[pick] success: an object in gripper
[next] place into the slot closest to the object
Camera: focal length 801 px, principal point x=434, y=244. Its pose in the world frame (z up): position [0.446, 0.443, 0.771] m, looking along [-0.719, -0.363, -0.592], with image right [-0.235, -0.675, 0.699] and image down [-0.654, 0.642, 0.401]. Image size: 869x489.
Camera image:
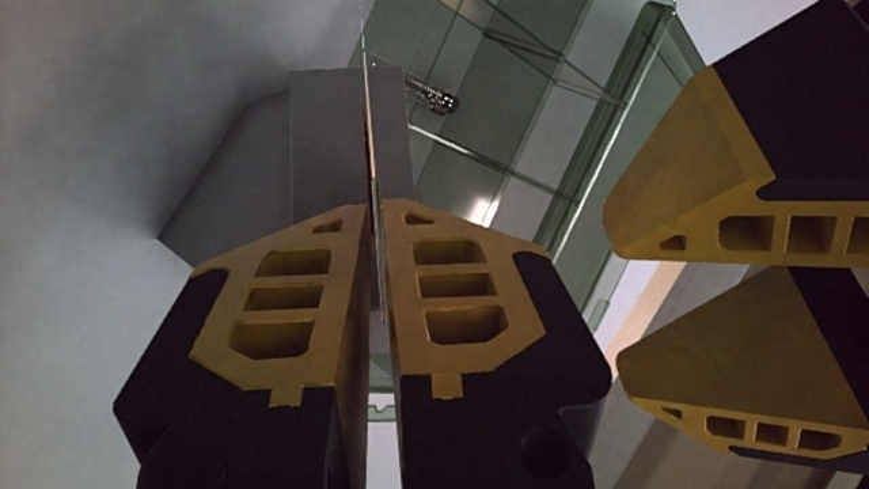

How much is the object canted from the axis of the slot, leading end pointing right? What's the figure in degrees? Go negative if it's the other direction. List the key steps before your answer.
Leading end at x=379, y=246
50 mm back along its center line: x=371, y=119
If it were straight, that would be at x=373, y=118
The difference has a component of 2.0 px left
At about 5.58 px/mm, that's 2.0 / 5.58 = 0.4 mm
Its rear end leans asin(0.4 / 50) = 0° that way
Answer: 0

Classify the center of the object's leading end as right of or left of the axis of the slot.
right

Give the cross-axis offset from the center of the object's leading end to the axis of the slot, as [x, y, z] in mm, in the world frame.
[6.7, -16.0, -17.0]

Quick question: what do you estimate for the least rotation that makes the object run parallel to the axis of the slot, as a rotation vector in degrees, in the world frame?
[0, 0, 0]

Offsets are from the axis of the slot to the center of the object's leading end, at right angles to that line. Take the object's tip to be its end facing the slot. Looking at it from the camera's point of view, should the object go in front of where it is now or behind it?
behind

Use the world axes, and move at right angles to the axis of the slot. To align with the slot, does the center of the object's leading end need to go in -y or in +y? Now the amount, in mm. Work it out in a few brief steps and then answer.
Move right ≈ -0.7 mm, along [-0.25, -0.73, 0.63]
Move away from the camera ≈ 24.2 mm, along [0.27, -0.68, -0.68]
y: -0.7 × -0.73 + 24.2 × -0.68 = -15.9 mm
Answer: -y, 15.9 mm

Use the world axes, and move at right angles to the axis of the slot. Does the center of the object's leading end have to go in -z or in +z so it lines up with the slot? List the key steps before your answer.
Move right ≈ -0.7 mm, along [-0.25, -0.73, 0.63]
Move away from the camera ≈ 24.2 mm, along [0.27, -0.68, -0.68]
z: -0.7 × 0.63 + 24.2 × -0.68 = -16.9 mm
Answer: -z

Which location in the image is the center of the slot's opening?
x=372, y=164

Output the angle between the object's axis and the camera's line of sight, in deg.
27°

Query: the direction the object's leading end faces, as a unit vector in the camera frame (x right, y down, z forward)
[-0.03, 0.46, 0.89]

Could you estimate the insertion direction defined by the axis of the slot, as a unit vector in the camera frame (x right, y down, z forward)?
[-0.04, 0.46, 0.89]

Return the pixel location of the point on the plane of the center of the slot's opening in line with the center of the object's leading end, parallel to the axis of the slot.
x=379, y=250
